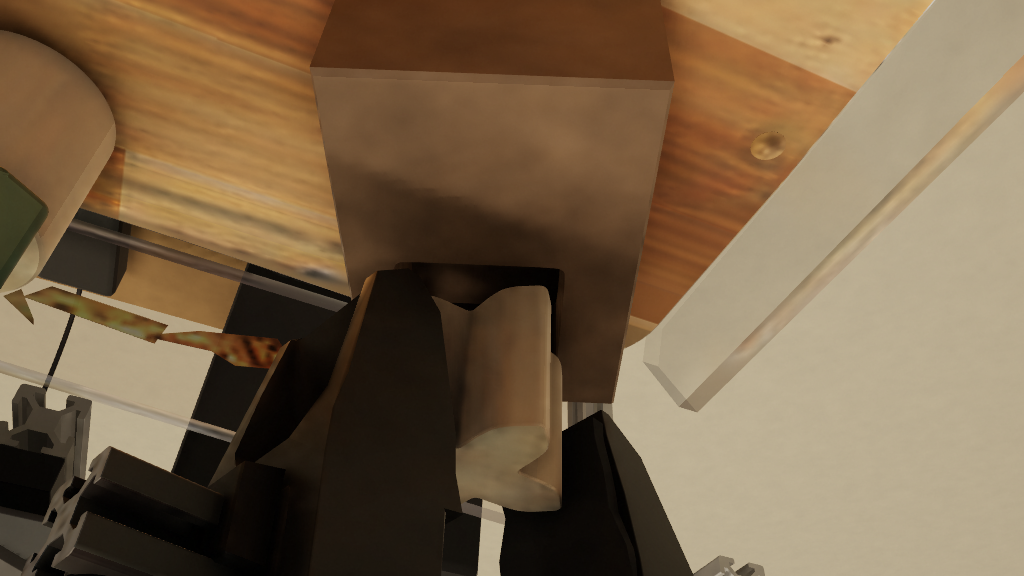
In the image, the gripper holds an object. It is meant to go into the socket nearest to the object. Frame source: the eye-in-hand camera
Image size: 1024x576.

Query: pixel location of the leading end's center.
(478, 338)
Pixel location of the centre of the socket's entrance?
(480, 319)
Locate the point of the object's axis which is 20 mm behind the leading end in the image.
(468, 446)
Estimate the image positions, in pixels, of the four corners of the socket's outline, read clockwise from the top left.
(392, 261), (566, 268), (556, 370), (404, 364)
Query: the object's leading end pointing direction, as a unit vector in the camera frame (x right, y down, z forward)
[0.04, -0.74, 0.67]
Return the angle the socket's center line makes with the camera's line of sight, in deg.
49°
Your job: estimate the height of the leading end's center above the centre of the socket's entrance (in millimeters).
2.2 mm
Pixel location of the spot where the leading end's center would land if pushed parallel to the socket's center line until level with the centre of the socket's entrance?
(479, 328)
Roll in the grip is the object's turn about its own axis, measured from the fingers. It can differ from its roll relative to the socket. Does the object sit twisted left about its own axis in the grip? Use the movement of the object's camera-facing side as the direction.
No
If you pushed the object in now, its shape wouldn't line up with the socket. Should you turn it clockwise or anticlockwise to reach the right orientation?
Turn it clockwise.
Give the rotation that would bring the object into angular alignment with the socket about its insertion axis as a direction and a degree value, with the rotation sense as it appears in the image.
clockwise 9 deg
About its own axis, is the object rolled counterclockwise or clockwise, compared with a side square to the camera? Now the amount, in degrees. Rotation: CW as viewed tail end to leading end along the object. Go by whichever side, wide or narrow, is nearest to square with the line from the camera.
Counterclockwise, 13°
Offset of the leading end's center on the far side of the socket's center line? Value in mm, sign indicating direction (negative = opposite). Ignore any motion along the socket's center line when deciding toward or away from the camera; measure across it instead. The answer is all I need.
2.1
